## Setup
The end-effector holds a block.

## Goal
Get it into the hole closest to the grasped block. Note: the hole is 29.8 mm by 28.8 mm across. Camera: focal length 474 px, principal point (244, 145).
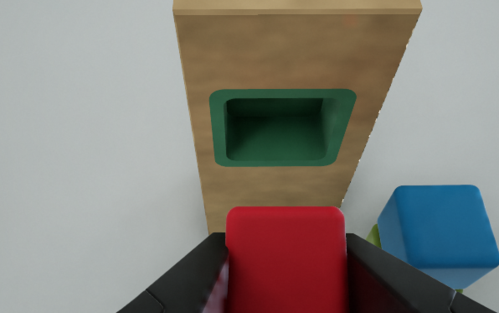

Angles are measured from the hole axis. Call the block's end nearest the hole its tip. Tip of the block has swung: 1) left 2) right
2
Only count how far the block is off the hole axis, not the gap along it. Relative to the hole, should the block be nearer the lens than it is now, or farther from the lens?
Farther
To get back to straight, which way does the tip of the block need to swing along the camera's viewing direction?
Away from the camera
